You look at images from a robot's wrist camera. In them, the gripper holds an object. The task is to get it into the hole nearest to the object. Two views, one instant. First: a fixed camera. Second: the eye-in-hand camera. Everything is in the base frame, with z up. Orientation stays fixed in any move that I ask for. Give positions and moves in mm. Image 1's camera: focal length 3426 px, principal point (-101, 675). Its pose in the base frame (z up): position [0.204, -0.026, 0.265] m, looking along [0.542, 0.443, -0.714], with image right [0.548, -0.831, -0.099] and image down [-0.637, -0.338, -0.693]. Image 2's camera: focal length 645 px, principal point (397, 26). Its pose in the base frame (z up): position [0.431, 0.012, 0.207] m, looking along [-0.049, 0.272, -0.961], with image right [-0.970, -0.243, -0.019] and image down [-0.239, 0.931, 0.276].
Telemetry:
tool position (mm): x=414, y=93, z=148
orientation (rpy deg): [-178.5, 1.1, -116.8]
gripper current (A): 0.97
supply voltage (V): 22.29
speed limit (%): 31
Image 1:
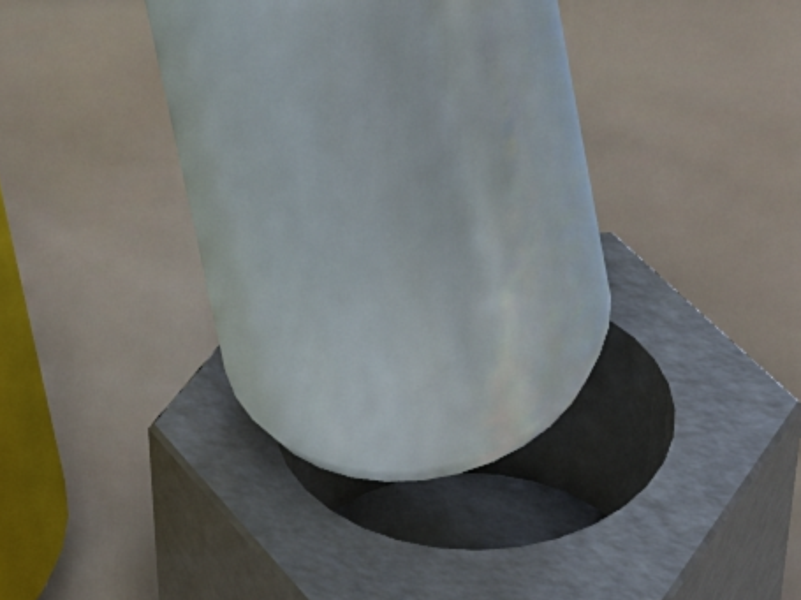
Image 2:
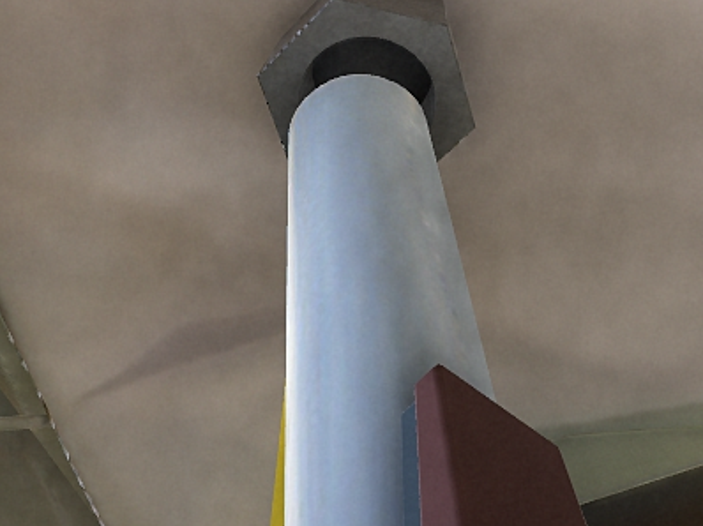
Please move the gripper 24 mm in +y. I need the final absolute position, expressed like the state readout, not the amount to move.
x=414, y=117, z=148
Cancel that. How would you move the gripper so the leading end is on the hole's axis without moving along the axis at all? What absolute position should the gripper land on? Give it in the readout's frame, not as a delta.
x=413, y=87, z=148
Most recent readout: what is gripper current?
0.97 A
